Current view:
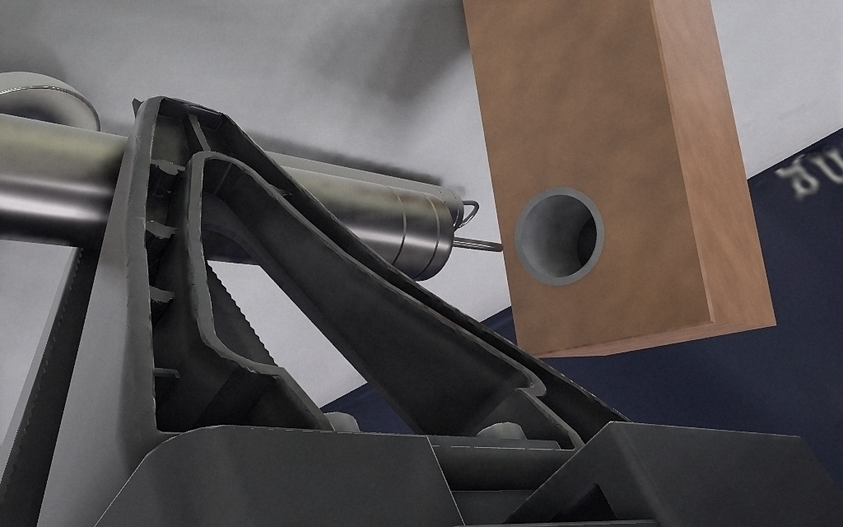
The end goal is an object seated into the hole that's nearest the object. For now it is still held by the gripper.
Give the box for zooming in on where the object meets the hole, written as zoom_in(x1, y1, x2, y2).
zoom_in(360, 40, 730, 410)
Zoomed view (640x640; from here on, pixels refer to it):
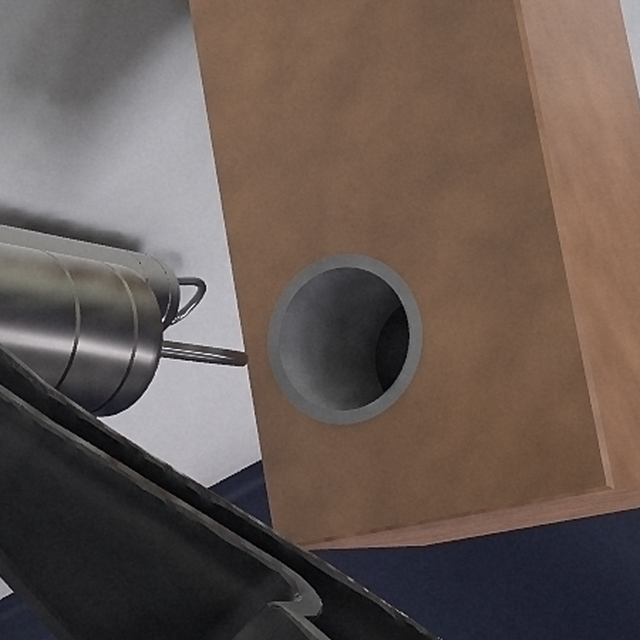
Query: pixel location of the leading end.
(226, 358)
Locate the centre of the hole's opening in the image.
(342, 338)
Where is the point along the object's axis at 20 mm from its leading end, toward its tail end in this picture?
(89, 337)
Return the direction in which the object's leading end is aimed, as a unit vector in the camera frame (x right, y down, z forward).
[0.72, 0.09, 0.69]
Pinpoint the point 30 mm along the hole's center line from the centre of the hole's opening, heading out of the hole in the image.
(213, 313)
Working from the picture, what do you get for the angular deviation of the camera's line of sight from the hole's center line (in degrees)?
26
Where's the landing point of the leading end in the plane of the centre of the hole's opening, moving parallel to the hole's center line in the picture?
(325, 373)
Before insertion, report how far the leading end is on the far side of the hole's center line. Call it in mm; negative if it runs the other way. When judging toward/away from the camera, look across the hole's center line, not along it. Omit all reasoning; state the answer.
1.5
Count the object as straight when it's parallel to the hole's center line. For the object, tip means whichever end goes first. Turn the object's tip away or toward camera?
away
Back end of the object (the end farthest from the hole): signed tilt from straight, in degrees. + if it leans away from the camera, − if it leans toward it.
13°
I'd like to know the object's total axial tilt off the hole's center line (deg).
13
